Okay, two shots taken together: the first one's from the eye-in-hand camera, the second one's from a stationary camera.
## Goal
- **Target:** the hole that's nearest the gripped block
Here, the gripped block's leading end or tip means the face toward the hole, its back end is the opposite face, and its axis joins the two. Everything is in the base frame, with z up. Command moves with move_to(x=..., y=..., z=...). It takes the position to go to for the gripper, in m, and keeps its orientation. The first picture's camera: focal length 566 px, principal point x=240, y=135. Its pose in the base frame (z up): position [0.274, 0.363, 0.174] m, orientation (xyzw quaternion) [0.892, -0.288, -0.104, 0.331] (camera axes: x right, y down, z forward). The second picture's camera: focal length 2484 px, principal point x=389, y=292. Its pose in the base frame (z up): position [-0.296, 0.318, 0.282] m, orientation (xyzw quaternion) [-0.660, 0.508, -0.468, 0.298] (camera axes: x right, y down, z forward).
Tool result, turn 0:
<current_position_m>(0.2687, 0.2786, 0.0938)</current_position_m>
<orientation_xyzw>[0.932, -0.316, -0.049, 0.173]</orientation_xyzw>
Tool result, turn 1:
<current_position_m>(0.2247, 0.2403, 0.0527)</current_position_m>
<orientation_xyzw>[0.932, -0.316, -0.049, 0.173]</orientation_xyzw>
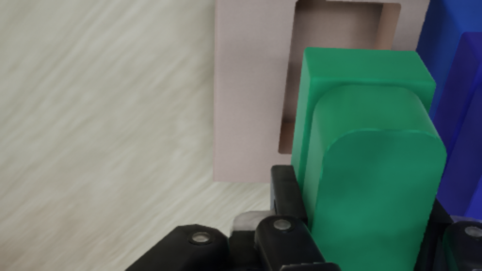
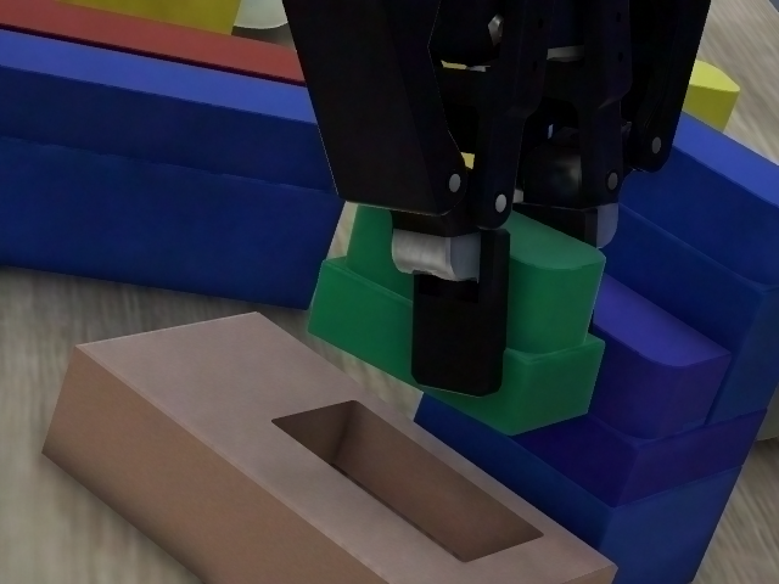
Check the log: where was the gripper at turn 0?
(0.2687, 0.2786, 0.0938)
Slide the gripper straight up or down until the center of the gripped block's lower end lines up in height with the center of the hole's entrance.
move_to(x=0.2247, y=0.2403, z=0.0231)
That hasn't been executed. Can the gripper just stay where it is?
move_to(x=0.2247, y=0.2403, z=0.0527)
